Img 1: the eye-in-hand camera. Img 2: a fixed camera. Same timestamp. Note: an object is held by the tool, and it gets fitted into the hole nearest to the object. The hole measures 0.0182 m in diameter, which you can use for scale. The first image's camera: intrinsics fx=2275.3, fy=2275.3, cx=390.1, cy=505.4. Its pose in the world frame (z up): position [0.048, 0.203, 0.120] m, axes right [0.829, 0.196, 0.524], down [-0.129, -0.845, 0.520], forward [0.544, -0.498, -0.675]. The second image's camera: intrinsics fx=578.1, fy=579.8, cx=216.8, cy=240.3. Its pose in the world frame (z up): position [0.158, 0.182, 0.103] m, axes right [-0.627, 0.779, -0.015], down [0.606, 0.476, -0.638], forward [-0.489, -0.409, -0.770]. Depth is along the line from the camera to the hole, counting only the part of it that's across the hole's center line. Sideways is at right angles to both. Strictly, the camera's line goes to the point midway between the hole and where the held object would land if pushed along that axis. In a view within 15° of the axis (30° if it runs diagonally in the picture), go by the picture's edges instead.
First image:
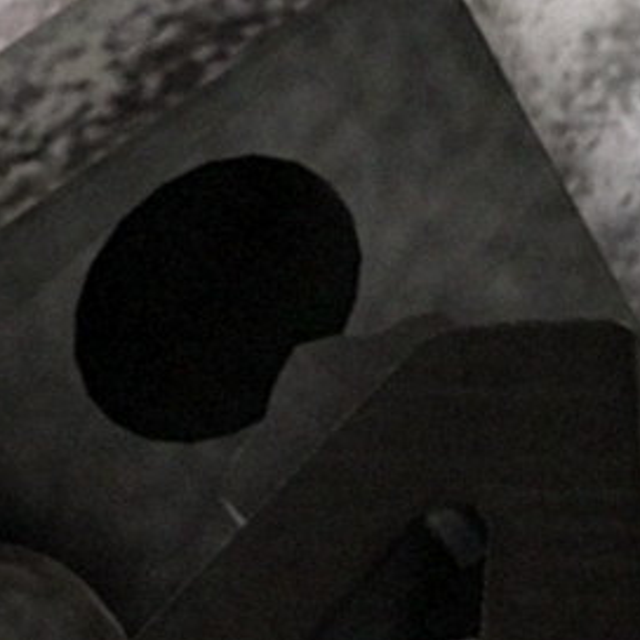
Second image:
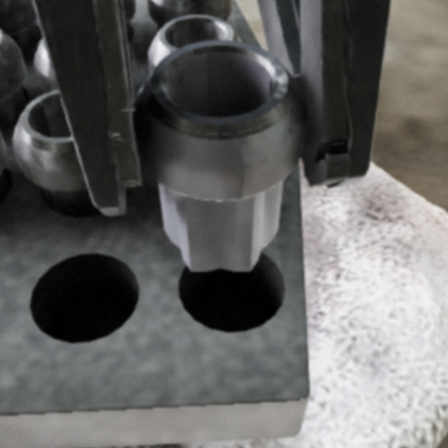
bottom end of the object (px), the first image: (356, 447)
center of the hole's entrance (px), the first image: (220, 302)
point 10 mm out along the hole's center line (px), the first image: (308, 387)
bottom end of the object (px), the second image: (221, 232)
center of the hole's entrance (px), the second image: (231, 286)
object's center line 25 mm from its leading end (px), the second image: (219, 102)
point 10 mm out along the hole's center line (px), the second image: (232, 250)
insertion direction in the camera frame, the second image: [0.01, 0.64, 0.77]
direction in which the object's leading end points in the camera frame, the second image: [0.01, 0.62, 0.79]
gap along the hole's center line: 14.1 mm
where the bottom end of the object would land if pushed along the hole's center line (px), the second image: (221, 285)
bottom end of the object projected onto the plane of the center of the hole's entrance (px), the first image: (230, 324)

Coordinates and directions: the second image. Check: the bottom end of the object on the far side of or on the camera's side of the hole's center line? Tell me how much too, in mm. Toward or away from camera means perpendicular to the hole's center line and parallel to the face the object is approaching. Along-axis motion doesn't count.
far side, 0.2 mm

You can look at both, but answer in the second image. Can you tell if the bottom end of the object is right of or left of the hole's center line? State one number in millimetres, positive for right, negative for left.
-1.7

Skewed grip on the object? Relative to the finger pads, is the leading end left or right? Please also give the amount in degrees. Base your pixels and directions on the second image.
0 degrees

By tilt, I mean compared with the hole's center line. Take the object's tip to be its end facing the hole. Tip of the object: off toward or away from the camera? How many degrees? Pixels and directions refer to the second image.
Away, 2°

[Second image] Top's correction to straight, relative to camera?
2° away from the camera.

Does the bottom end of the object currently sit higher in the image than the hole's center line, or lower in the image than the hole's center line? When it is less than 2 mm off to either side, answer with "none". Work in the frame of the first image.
none
